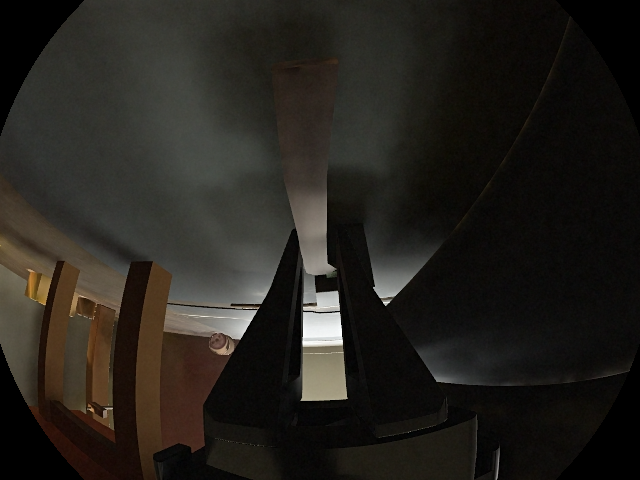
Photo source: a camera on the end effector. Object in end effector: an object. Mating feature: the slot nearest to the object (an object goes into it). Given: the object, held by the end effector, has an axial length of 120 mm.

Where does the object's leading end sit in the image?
[320, 272]
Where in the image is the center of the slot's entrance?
[340, 273]
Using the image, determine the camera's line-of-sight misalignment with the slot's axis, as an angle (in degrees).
21
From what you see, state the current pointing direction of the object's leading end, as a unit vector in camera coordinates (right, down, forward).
[0.01, 0.38, 0.93]
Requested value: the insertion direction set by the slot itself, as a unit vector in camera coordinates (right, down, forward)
[0.02, 0.49, 0.87]
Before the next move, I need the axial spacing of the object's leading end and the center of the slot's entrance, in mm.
6.6
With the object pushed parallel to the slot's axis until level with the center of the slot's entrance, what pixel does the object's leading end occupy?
[321, 276]
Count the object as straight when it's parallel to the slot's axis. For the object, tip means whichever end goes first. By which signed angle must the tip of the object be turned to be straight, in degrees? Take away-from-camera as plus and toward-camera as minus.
-7°
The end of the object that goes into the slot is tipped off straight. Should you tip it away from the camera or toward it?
toward
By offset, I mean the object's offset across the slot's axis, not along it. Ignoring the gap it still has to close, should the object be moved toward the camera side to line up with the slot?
No
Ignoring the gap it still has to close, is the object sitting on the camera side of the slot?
Yes
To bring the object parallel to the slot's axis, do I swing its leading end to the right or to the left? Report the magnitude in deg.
1° right
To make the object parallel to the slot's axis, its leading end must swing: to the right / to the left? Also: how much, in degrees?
1° right
